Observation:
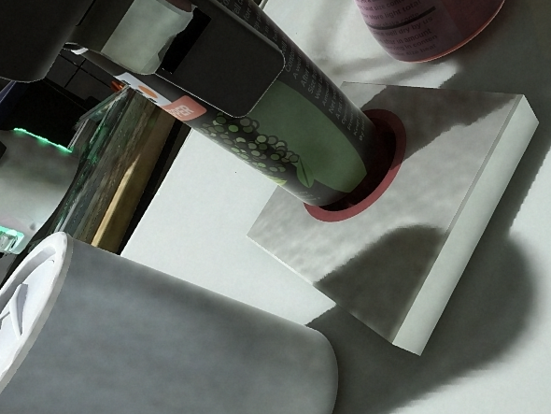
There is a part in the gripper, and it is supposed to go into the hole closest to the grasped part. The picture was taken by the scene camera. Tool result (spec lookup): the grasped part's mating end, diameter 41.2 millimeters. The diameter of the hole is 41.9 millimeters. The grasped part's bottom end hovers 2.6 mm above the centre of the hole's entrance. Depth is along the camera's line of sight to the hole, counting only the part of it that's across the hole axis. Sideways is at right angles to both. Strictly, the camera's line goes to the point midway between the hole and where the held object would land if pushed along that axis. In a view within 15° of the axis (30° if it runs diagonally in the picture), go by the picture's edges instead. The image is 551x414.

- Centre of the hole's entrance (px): (350, 162)
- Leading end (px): (334, 159)
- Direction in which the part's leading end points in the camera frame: [0.56, 0.47, 0.68]
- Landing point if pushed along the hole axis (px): (338, 162)
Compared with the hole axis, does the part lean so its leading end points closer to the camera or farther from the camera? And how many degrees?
2 degrees farther
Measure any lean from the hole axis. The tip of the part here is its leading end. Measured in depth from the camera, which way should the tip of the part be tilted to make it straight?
Toward the camera
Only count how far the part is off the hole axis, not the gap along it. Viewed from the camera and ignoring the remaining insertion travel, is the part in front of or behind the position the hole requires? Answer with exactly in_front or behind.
behind
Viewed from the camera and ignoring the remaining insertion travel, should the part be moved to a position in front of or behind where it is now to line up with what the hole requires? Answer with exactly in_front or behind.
in_front
